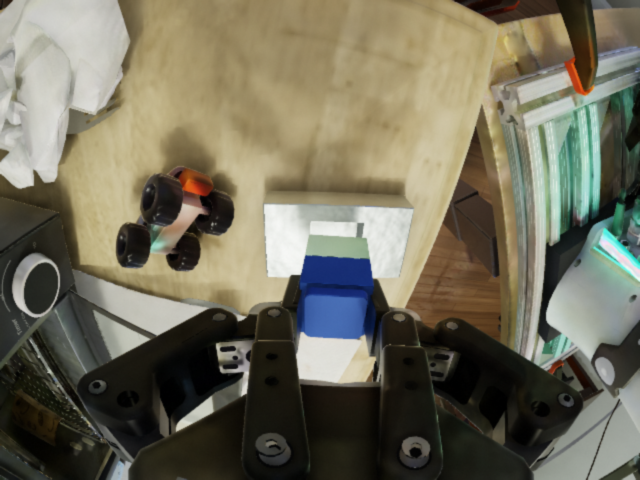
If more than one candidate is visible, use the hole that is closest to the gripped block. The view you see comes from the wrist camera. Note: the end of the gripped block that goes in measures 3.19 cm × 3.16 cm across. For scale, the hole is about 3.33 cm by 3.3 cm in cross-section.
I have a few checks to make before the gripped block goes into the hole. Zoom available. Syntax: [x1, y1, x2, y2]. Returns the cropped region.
[230, 180, 420, 370]
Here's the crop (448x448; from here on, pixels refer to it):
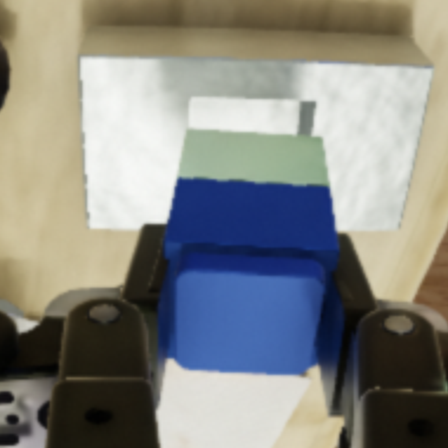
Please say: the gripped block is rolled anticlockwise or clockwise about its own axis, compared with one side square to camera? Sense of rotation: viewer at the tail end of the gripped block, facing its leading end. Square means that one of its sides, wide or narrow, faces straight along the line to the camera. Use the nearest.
clockwise
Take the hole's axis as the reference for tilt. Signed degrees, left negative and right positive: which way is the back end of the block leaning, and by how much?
-6°
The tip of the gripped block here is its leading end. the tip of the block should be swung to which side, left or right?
left
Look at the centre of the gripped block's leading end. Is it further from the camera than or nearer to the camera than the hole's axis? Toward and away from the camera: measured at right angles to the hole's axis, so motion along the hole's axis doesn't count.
nearer
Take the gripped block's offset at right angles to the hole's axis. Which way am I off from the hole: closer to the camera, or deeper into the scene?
Closer to the camera.
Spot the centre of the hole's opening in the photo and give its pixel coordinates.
(249, 154)
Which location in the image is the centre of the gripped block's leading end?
(250, 189)
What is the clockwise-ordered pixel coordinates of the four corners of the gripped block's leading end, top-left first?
(186, 127), (323, 135), (308, 244), (184, 237)
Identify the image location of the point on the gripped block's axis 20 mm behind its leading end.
(250, 241)
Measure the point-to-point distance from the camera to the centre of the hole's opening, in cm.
18.1 cm
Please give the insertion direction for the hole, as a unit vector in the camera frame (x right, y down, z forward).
[-0.05, -0.49, 0.87]
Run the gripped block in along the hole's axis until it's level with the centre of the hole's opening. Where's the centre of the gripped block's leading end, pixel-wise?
(242, 145)
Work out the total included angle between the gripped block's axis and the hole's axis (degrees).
6
